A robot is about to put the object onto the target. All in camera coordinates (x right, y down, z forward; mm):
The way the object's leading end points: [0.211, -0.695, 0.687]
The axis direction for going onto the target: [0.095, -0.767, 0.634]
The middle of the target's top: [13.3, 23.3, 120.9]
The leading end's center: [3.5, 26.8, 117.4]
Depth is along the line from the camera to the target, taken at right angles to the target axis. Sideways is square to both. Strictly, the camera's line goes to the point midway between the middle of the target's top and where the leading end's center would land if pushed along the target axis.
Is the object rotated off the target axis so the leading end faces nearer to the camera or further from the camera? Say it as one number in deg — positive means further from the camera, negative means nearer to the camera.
+5
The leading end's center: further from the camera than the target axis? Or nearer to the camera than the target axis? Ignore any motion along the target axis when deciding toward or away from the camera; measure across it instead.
Nearer
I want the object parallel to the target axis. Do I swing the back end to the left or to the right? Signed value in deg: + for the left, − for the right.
-7
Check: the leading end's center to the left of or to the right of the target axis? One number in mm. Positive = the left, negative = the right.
+9.3
